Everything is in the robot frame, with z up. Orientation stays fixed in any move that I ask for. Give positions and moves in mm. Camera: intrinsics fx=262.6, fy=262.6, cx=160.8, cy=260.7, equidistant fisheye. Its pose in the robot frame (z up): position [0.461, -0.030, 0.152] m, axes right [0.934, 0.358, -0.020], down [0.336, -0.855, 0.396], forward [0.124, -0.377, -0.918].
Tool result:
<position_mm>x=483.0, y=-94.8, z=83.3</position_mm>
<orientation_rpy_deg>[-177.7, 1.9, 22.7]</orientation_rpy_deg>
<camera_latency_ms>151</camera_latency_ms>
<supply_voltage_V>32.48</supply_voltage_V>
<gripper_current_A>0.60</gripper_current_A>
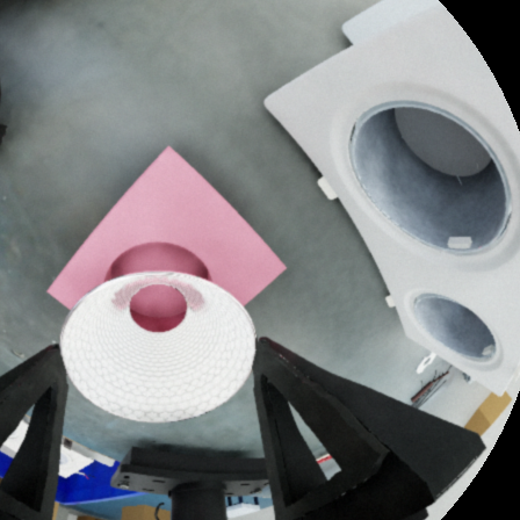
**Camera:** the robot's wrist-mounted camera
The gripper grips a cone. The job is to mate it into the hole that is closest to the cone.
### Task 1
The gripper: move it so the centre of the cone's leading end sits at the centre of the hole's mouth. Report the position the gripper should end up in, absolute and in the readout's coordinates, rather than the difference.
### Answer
x=480.5, y=-88.6, z=80.5

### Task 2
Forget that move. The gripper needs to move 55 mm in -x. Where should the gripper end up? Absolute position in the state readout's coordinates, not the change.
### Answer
x=428.0, y=-94.8, z=83.3
